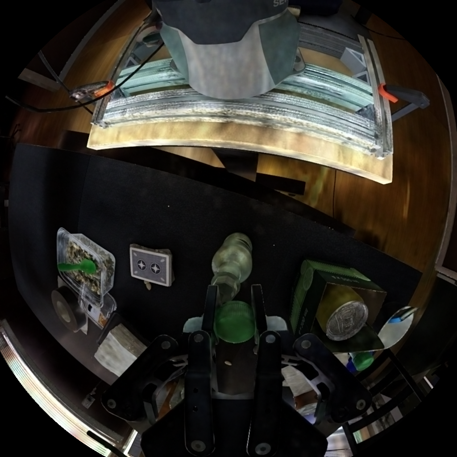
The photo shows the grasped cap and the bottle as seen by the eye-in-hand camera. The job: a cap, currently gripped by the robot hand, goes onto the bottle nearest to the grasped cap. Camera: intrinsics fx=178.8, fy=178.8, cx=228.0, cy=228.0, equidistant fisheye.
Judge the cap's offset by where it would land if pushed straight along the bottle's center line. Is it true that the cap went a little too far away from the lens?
Yes

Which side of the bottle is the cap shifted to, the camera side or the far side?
The far side, 2 mm.

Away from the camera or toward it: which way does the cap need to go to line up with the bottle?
toward

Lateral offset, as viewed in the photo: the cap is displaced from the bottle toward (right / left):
Right
